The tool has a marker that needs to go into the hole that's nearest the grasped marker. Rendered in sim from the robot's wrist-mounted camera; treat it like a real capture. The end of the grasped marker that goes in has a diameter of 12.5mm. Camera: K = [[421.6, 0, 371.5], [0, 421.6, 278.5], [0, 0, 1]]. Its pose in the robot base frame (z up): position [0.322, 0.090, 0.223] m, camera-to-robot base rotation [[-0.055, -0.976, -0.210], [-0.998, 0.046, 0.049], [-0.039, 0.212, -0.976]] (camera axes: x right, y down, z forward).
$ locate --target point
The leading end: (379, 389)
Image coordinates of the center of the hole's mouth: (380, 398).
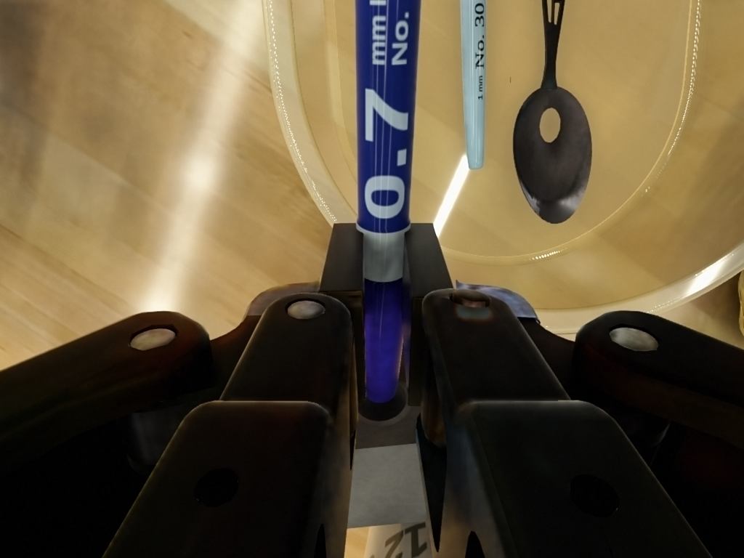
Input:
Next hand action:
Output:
Tilt the marker's tail end 3.9 degrees left, pivoting on its leading end. Then guide it straight in.
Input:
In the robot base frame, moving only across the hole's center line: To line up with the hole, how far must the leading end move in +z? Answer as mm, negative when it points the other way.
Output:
0.6
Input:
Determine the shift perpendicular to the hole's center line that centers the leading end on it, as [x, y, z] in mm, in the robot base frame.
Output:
[-0.3, 0.1, 0.6]
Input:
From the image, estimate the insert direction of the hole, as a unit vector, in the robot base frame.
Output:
[-0.92, 0.00, -0.39]
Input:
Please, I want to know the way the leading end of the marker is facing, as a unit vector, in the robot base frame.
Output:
[-0.92, 0.07, -0.40]
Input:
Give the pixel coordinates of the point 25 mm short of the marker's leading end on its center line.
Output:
(381, 326)
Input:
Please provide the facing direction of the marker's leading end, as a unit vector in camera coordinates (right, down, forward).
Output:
[0.00, 0.81, 0.58]
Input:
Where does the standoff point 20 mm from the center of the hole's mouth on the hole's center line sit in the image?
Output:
(376, 350)
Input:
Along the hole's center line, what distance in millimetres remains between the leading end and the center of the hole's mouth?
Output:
3.2 mm
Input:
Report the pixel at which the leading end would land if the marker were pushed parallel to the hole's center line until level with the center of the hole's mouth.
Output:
(380, 396)
